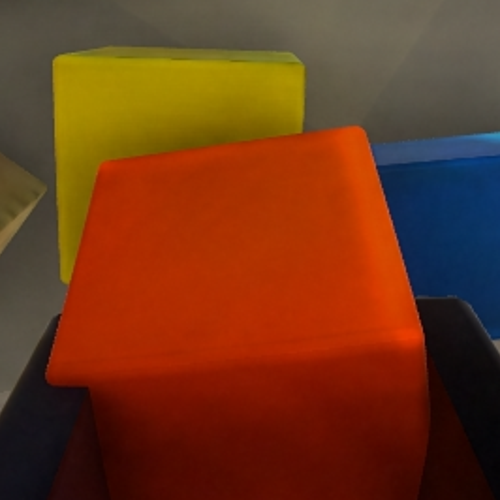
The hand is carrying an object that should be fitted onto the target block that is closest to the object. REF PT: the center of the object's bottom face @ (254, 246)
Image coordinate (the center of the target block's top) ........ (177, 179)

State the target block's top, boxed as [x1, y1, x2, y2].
[49, 54, 306, 294]

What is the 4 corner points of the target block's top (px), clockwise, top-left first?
(49, 54), (306, 65), (295, 294), (55, 288)

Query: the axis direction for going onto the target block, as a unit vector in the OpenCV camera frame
[-0.04, -0.21, 0.98]

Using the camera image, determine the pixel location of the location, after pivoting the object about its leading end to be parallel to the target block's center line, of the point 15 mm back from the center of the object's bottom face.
(252, 299)

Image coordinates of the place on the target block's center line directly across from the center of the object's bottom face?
(170, 196)

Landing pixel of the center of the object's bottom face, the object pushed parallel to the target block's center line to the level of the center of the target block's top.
(255, 226)

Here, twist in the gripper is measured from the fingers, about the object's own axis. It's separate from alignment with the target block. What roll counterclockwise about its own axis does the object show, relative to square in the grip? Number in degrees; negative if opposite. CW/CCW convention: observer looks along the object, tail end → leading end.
10

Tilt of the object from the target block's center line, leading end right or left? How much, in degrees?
4° left

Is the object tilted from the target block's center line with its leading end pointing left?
yes

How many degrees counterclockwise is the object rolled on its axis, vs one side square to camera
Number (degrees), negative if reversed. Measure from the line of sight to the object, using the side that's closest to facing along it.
11

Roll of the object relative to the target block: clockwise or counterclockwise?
counterclockwise

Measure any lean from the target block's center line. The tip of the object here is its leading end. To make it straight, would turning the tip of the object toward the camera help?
No

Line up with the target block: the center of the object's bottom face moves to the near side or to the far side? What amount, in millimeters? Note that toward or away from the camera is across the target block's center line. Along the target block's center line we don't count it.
3.8 mm to the near side

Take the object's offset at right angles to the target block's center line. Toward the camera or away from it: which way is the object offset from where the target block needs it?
Away

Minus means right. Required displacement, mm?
10.7 mm
